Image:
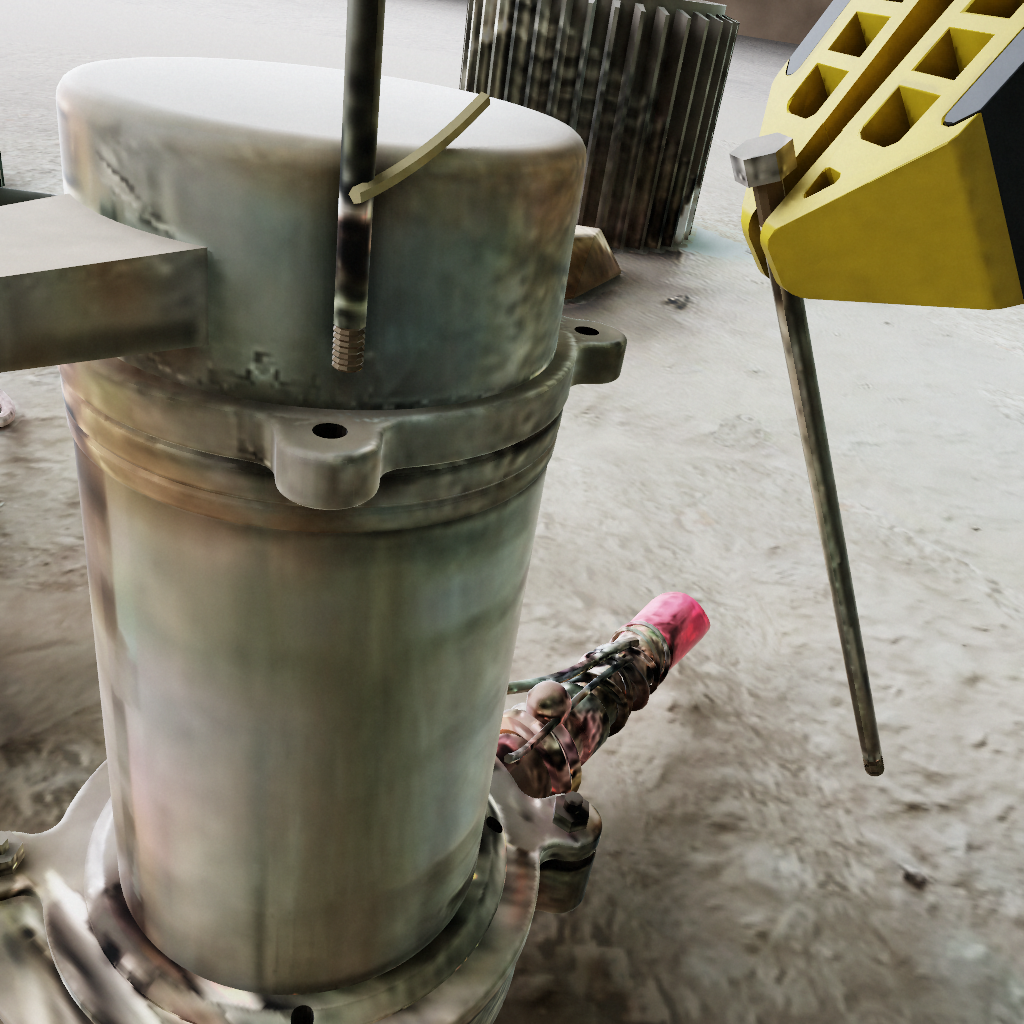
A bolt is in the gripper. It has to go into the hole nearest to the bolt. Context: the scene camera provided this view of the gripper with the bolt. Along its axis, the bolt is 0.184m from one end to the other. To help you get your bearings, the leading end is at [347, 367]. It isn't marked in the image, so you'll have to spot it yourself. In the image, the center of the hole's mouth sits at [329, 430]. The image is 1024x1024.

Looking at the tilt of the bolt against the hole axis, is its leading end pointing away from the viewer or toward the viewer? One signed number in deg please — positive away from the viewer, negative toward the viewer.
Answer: -1

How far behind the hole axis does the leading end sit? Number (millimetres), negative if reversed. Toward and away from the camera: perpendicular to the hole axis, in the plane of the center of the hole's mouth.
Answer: 2.2

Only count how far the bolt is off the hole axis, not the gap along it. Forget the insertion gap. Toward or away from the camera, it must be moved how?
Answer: Toward the camera

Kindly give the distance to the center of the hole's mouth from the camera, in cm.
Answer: 16.2 cm

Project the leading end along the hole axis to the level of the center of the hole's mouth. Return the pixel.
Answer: [344, 426]
